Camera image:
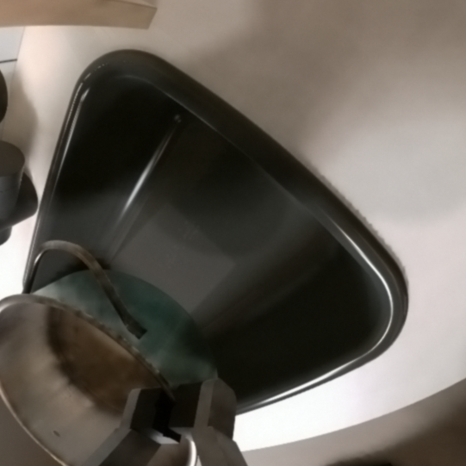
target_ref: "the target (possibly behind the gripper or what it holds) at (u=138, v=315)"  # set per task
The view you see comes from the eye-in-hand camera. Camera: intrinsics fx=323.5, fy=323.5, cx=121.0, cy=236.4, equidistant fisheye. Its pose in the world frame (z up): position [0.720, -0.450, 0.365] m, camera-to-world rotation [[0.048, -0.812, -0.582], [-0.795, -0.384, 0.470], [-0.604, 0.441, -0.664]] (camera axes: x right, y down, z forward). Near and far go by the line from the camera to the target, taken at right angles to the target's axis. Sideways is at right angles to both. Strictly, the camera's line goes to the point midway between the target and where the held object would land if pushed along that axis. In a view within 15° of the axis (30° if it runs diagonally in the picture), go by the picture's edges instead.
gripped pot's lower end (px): [126, 354]
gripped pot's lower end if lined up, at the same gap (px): [118, 334]
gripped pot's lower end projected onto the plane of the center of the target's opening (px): [145, 334]

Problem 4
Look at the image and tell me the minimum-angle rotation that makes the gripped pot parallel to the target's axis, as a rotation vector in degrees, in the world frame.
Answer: [-5, -13, 0]

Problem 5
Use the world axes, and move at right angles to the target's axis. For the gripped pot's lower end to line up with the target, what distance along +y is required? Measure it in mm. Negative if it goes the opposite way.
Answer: 6.7

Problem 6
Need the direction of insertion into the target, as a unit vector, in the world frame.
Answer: [0.00, 0.00, -1.00]

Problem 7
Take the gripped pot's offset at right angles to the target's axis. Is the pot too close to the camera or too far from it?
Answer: Too far

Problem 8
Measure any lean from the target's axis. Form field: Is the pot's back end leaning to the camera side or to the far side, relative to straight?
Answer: The back end leans 14° to the camera side.
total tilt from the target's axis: 14°
